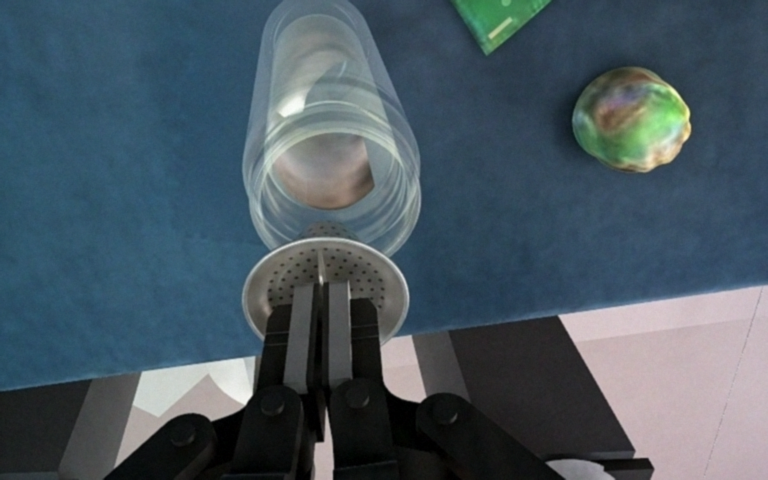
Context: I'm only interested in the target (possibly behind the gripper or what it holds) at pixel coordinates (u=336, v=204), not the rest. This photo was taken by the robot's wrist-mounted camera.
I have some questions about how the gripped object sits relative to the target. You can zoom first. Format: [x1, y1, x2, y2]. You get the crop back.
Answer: [150, 50, 430, 330]
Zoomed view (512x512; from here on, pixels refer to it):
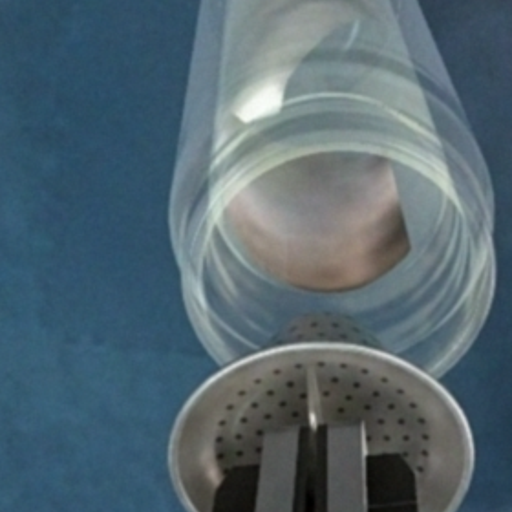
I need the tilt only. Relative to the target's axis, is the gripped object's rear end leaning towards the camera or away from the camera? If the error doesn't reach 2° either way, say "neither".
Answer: Away
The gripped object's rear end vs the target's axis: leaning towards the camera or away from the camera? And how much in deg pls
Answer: 5° away
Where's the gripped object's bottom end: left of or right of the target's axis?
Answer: Left
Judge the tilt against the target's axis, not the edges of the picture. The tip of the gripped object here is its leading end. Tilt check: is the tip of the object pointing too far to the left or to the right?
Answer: right
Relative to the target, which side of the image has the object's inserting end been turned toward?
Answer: Right
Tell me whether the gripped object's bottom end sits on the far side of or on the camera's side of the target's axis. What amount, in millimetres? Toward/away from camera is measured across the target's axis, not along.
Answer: 8.3 mm to the far side
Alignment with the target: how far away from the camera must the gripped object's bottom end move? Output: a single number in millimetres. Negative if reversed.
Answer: -8.3
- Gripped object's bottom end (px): [324, 360]
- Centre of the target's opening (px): [341, 283]
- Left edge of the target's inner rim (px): [201, 297]
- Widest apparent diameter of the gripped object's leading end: 124 px
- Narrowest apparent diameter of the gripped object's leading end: 99 px
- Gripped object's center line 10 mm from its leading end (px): [324, 396]
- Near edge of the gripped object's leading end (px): [318, 309]
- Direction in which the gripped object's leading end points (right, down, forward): [-0.06, -0.59, 0.81]
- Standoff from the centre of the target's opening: 11.7 mm
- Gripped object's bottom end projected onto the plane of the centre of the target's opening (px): [321, 326]
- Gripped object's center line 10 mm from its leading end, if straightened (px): [327, 391]
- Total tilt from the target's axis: 7°
